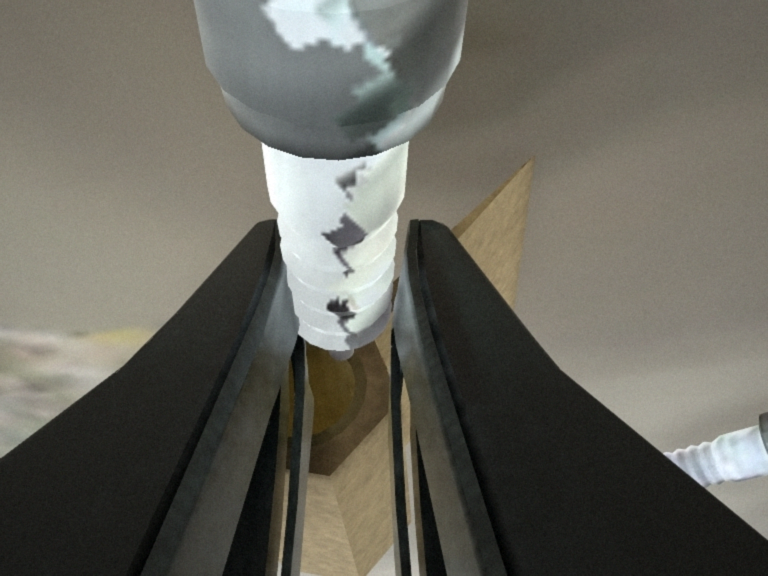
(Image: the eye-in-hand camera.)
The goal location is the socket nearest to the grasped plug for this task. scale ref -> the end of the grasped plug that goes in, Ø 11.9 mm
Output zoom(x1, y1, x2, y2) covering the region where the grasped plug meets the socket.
zoom(140, 60, 610, 530)
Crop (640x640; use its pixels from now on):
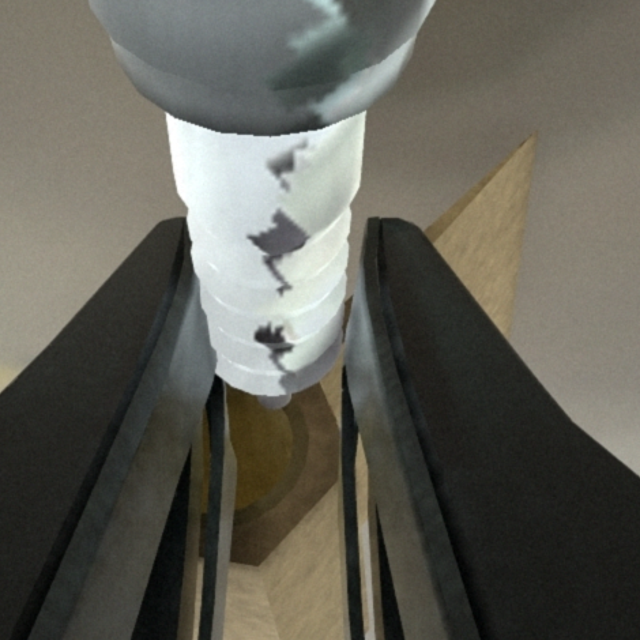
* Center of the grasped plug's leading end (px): (274,394)
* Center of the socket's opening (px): (218,444)
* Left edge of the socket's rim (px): (145,463)
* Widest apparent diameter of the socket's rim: 149 px
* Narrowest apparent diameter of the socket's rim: 128 px
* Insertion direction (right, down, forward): [0.06, 0.58, 0.81]
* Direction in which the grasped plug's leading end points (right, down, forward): [-0.03, 0.57, 0.82]
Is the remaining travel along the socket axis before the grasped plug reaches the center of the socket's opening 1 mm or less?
No
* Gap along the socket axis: 11 mm
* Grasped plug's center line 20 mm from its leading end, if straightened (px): (245,245)
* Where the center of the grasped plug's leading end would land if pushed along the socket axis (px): (285,454)
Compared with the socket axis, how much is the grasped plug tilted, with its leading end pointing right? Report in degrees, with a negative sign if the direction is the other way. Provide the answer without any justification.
-5
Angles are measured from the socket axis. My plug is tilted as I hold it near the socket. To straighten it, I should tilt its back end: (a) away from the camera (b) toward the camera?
a
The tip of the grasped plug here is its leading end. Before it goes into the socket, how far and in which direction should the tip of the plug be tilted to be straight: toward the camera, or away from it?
2° toward the camera
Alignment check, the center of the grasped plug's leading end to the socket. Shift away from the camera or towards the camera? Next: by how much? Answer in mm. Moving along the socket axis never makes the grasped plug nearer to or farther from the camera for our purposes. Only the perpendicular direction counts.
3 mm away
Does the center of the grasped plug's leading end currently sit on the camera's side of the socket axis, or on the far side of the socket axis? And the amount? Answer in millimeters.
3 mm to the camera's side
